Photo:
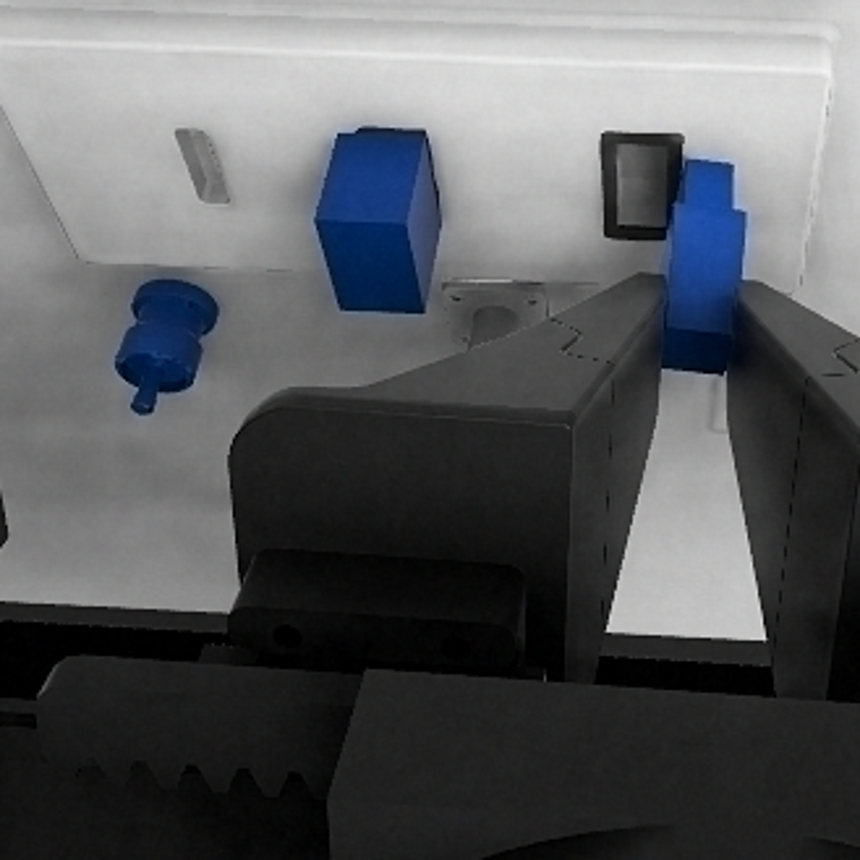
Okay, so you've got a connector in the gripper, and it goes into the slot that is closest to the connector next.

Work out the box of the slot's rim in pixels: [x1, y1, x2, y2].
[615, 143, 668, 231]

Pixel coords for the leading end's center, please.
x=699, y=202

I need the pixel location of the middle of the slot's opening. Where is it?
x=641, y=189

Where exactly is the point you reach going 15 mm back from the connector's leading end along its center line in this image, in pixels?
x=697, y=286

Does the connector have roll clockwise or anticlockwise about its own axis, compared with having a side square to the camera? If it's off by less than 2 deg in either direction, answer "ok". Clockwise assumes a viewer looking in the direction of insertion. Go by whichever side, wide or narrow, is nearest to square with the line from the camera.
clockwise

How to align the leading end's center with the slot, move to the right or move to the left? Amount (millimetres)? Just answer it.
left, 8.4 mm

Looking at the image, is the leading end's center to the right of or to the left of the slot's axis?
right

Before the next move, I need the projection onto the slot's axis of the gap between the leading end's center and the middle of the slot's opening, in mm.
2.3 mm

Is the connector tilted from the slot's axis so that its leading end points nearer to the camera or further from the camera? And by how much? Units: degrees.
further, 1 deg

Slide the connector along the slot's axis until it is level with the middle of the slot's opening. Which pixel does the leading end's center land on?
x=699, y=190

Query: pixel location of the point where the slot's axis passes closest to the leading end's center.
x=640, y=201

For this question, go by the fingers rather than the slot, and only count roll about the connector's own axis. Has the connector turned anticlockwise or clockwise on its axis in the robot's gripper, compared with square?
clockwise

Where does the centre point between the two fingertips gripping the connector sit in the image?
x=704, y=301

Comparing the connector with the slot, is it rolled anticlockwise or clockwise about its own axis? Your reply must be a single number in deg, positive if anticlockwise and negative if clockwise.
-7

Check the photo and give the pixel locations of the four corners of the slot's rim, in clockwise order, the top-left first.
x=615, y=143, x=668, y=145, x=666, y=231, x=616, y=229
